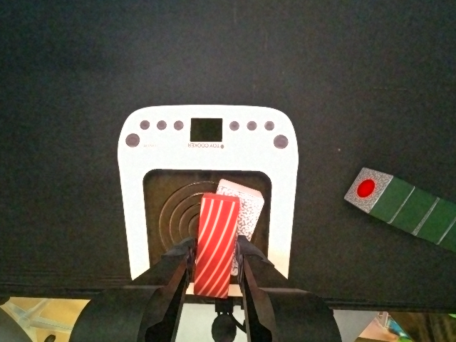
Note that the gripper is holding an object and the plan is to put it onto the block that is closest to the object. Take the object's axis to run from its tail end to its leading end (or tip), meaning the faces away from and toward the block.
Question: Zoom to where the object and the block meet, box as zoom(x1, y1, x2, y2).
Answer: zoom(130, 140, 320, 330)
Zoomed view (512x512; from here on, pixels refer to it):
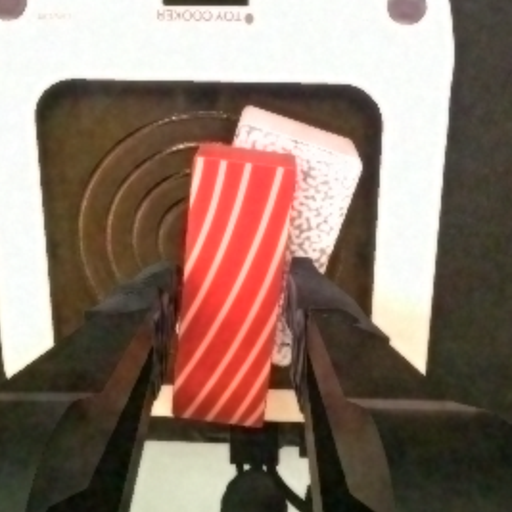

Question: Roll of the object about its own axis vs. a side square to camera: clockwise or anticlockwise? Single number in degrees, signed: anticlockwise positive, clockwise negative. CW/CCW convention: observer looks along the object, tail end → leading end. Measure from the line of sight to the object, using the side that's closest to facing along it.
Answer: 3

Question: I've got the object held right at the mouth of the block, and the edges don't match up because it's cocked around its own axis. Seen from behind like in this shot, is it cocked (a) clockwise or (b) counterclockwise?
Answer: b

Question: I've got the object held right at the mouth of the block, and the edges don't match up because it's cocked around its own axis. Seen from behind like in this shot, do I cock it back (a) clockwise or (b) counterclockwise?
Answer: a

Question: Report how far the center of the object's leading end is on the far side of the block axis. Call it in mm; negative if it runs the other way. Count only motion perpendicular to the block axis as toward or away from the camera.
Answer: 2.5
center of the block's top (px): [265, 251]
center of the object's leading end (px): [234, 277]
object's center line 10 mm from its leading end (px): [230, 299]
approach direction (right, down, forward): [0.04, -0.20, 0.98]
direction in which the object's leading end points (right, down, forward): [0.04, -0.20, 0.98]
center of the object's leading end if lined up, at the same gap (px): [263, 272]
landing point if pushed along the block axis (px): [237, 256]
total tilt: 0°
